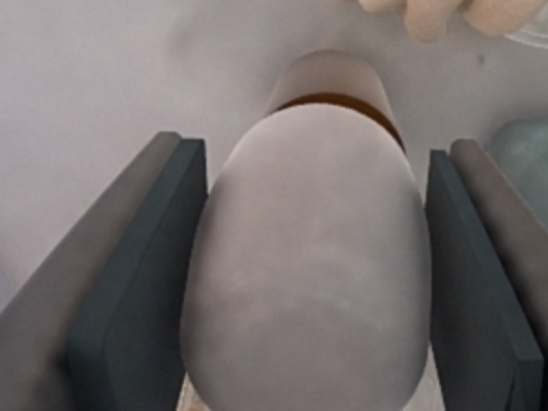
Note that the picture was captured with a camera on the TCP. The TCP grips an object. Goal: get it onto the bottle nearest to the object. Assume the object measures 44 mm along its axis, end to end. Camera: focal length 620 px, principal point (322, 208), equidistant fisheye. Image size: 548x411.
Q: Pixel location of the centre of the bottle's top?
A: (328, 176)

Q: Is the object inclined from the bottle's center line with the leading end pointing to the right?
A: Yes

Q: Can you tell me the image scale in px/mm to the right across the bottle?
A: 5.2

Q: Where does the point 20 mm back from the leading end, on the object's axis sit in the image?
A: (312, 258)

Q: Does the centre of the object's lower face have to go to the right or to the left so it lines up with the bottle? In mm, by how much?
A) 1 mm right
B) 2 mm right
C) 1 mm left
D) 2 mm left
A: B

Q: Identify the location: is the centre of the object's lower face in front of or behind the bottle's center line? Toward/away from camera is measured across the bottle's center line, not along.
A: In front

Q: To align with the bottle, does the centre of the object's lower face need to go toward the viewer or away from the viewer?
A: Away

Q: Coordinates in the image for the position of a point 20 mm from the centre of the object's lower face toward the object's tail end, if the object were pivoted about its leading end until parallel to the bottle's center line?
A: (316, 258)

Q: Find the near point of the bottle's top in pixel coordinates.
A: (328, 100)

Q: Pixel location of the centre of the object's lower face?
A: (318, 197)

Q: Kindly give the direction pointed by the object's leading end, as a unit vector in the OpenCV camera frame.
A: [0.03, -0.39, 0.92]

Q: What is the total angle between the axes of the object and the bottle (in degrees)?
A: 1.7
